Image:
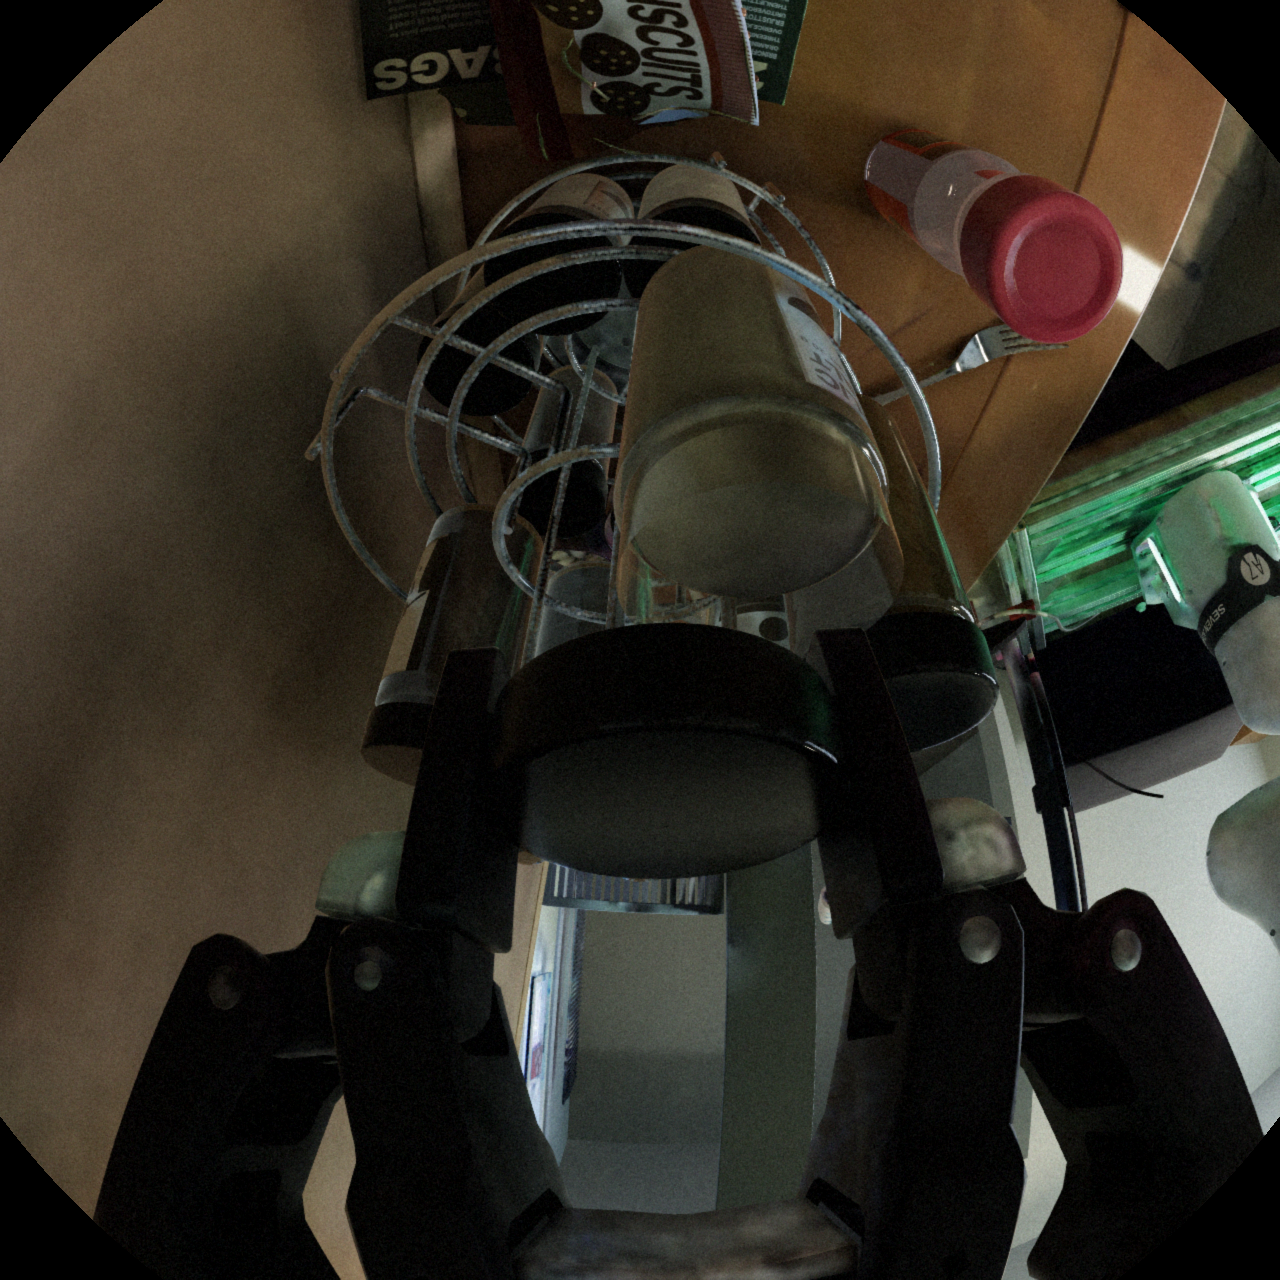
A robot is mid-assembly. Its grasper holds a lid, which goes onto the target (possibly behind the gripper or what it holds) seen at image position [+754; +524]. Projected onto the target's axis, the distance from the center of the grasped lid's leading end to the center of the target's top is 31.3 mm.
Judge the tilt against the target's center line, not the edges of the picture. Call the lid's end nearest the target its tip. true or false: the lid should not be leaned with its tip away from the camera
true
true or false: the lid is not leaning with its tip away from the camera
false
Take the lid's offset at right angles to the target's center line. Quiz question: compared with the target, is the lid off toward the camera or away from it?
Away from it
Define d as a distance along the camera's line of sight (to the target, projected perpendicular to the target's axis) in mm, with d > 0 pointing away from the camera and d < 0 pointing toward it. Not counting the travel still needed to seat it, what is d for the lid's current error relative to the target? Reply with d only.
7.3
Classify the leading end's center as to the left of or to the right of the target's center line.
Left
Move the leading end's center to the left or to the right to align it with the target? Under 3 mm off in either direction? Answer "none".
Right
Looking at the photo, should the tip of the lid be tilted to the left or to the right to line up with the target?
To the right.
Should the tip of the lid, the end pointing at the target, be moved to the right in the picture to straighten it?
Yes
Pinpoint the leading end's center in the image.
(664, 739)
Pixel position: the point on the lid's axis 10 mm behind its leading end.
(665, 808)
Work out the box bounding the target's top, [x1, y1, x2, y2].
[631, 424, 874, 598]
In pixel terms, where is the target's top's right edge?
(873, 523)
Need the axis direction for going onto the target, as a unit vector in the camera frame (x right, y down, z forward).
[0.05, -0.84, 0.54]
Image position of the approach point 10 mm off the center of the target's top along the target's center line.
(760, 575)
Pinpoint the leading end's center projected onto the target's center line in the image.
(772, 714)
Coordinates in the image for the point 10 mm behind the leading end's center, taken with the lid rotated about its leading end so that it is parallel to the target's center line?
(661, 812)
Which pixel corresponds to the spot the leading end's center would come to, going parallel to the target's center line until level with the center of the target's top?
(668, 559)
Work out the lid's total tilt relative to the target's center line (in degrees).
10°
